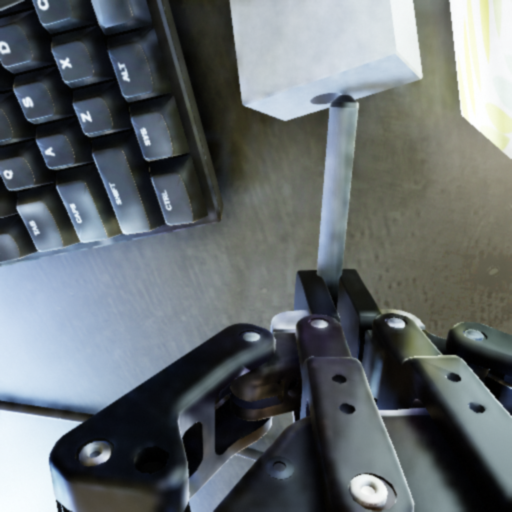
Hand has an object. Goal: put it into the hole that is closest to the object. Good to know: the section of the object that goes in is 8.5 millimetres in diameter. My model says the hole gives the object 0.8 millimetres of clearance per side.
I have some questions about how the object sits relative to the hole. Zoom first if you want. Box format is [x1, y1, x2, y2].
[260, 30, 420, 190]
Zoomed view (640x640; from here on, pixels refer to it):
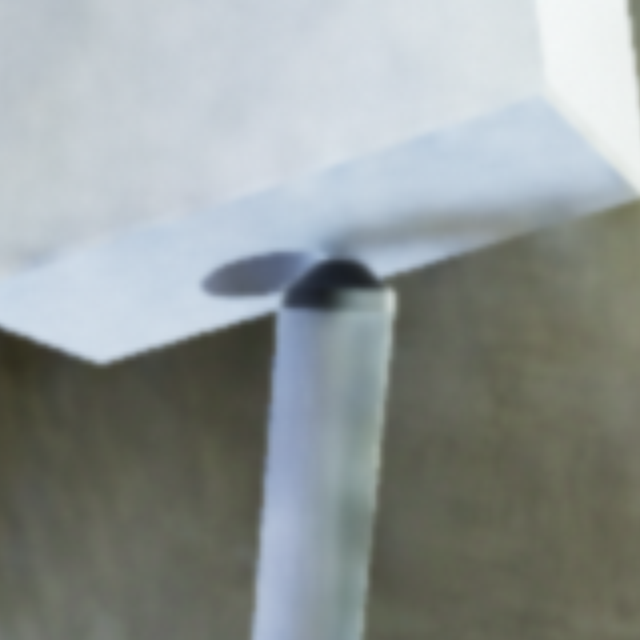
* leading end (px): (340, 256)
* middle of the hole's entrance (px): (265, 275)
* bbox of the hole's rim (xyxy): [201, 250, 330, 298]
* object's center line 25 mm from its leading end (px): (311, 590)
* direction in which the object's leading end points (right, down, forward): [0.03, -0.94, -0.34]
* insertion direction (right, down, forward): [-0.12, -0.99, 0.02]
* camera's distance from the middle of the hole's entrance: 15.9 cm
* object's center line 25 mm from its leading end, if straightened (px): (382, 589)
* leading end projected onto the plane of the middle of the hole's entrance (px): (338, 237)
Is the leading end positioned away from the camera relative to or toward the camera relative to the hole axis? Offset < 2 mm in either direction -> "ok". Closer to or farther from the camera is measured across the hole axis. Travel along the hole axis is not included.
toward
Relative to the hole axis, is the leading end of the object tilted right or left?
right
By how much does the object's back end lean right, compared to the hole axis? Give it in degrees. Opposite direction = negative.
-12
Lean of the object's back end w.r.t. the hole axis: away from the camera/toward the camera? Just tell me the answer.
away
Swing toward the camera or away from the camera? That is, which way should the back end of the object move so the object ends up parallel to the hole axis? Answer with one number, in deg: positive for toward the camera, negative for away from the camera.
19
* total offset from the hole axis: 8.0 mm
